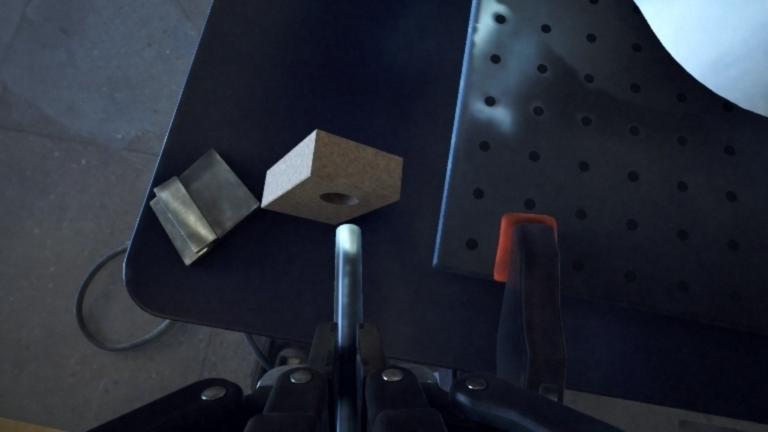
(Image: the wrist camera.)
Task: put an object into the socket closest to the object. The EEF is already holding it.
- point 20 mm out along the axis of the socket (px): x=332, y=247
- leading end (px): x=348, y=230
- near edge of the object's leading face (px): x=349, y=223
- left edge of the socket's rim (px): x=319, y=196
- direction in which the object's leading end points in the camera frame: [-0.04, -0.80, 0.59]
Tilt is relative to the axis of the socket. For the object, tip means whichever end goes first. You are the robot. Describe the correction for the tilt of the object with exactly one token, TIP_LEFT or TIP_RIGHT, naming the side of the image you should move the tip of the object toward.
TIP_RIGHT
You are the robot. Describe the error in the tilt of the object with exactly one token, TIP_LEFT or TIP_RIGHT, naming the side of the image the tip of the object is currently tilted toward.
TIP_LEFT
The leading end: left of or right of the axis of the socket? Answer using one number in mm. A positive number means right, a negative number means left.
+5.3
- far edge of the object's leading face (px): x=348, y=237
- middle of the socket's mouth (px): x=338, y=199
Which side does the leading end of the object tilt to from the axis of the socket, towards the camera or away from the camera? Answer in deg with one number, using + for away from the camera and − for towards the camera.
+21
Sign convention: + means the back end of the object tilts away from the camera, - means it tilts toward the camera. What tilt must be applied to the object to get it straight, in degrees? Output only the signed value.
+21
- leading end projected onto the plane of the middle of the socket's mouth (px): x=351, y=202
